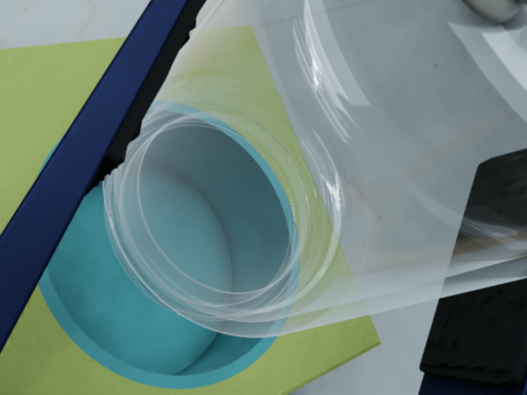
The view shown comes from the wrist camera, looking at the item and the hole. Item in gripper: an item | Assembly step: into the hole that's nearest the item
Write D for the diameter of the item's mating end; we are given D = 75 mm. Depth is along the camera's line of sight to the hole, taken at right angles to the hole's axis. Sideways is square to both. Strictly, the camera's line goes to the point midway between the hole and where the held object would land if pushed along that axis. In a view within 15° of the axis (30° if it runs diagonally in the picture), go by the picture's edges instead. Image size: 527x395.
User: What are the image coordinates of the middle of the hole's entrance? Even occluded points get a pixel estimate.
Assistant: (178, 234)

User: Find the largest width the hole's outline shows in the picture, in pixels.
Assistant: 274 px

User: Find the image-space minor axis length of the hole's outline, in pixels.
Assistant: 240 px

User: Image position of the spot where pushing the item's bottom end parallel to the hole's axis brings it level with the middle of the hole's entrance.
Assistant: (201, 217)

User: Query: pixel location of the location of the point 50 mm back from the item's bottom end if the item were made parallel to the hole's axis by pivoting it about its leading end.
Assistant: (310, 150)

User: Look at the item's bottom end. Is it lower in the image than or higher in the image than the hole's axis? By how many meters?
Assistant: higher, 0.001 m

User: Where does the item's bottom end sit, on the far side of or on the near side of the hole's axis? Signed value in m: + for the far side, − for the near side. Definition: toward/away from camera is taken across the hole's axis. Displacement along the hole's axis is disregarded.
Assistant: 0.009

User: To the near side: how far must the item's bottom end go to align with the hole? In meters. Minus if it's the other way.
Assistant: 0.009

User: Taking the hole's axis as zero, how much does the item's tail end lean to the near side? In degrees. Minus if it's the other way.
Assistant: 2.6
